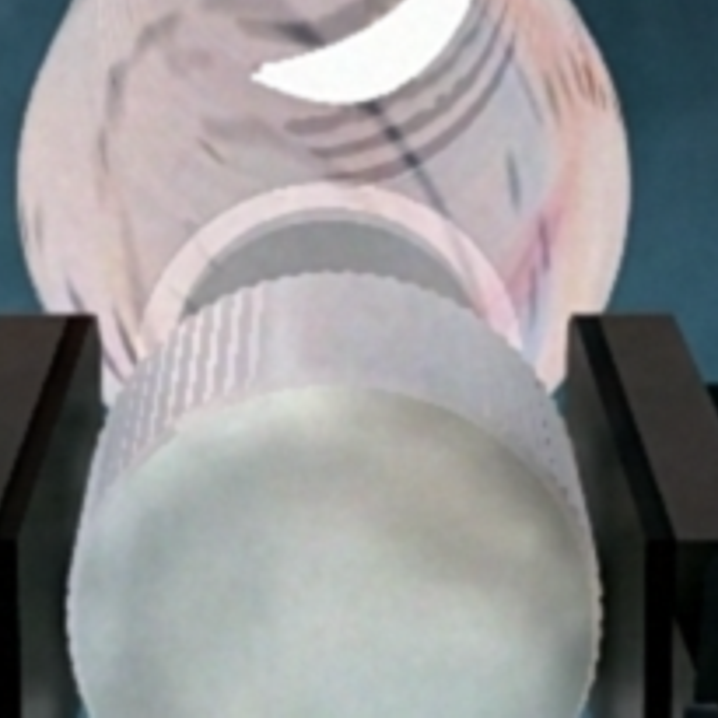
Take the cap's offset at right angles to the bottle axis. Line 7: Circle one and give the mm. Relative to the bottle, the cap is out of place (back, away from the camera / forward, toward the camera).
Forward, toward the camera, 4.2 mm
